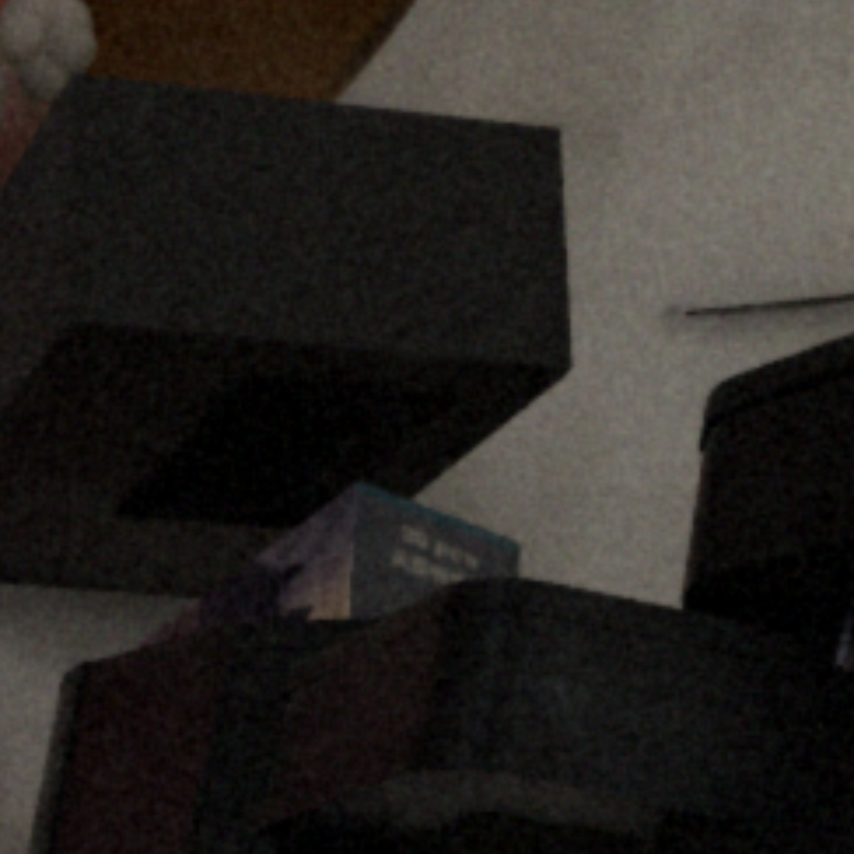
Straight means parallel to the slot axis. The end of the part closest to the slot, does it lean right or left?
It leans right.
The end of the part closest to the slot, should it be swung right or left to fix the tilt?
It should be swung left.
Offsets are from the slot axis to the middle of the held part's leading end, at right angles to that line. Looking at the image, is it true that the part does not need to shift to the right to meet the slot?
Yes
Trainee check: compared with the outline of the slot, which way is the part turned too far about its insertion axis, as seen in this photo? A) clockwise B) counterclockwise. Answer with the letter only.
A
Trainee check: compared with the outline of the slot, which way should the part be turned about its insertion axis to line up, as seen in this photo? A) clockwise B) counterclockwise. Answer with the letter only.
B
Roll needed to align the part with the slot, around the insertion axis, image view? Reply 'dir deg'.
ccw 13
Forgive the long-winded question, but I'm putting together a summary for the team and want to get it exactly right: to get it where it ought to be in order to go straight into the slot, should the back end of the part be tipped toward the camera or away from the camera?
Away
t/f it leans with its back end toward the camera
true
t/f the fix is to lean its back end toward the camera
false
